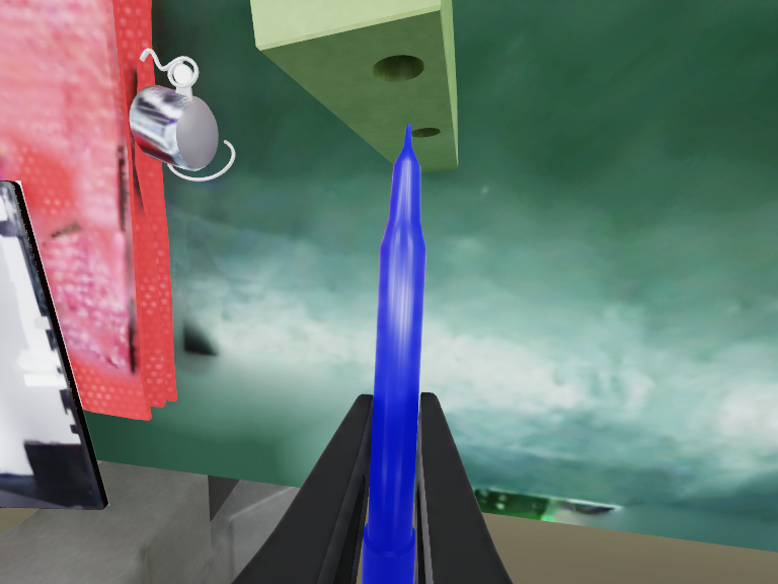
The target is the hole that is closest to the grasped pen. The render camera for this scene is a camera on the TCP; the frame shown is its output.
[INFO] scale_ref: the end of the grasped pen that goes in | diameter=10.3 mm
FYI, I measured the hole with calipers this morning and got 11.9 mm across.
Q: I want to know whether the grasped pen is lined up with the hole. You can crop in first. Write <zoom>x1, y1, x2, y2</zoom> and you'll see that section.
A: <zoom>220, 0, 540, 320</zoom>
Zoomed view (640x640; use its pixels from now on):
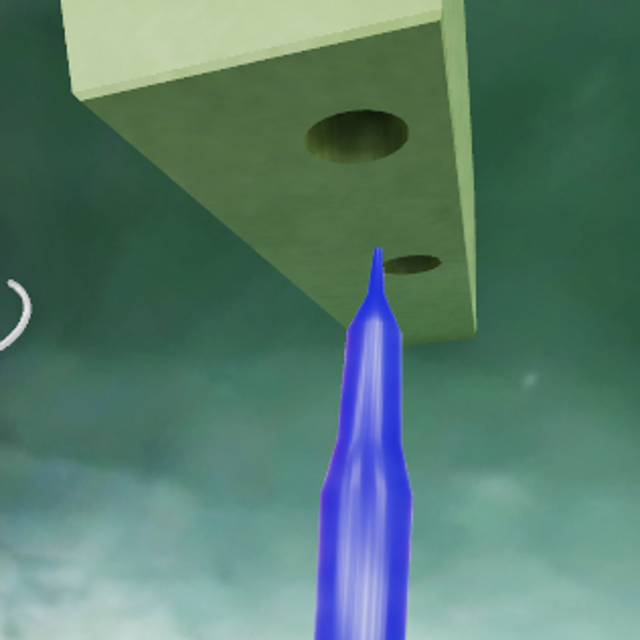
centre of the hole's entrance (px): [356, 139]
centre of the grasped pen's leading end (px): [378, 249]
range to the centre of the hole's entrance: 8.7 cm
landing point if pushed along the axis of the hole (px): [372, 113]
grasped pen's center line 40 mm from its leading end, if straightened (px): [393, 604]
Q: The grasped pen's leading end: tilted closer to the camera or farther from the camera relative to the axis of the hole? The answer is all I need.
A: farther
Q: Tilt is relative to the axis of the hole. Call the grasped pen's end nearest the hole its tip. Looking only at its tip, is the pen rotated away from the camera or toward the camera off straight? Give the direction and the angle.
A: Away from the camera, 9°
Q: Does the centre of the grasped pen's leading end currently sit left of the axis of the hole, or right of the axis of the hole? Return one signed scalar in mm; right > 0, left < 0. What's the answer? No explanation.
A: 2
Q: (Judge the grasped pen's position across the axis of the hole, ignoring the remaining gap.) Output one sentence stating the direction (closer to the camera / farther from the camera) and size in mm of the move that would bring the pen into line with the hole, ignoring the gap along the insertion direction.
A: Move it 5 mm farther from the camera.
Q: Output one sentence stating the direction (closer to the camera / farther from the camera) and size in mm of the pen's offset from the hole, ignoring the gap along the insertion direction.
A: The pen is 5 mm closer to the camera.
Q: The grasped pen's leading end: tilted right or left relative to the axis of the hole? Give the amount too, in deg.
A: right, 5°
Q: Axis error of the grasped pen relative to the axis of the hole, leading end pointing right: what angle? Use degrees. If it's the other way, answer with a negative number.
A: 5
